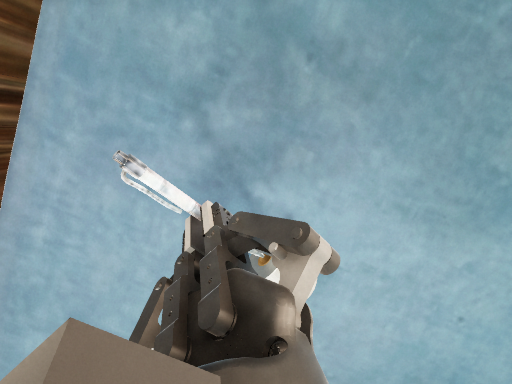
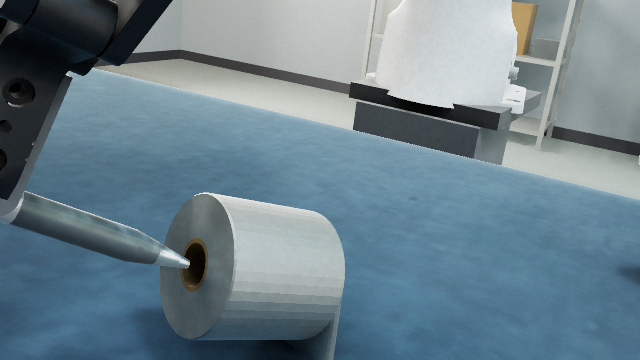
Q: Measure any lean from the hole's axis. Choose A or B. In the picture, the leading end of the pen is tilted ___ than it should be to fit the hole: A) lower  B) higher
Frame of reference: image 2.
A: A
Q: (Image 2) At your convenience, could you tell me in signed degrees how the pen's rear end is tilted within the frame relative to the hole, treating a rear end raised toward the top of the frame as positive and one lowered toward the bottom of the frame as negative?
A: +11°
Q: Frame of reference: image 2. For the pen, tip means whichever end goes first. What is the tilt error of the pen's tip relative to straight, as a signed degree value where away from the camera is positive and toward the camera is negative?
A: +4°
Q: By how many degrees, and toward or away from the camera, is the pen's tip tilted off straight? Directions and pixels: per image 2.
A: 4 degrees, away from the camera.
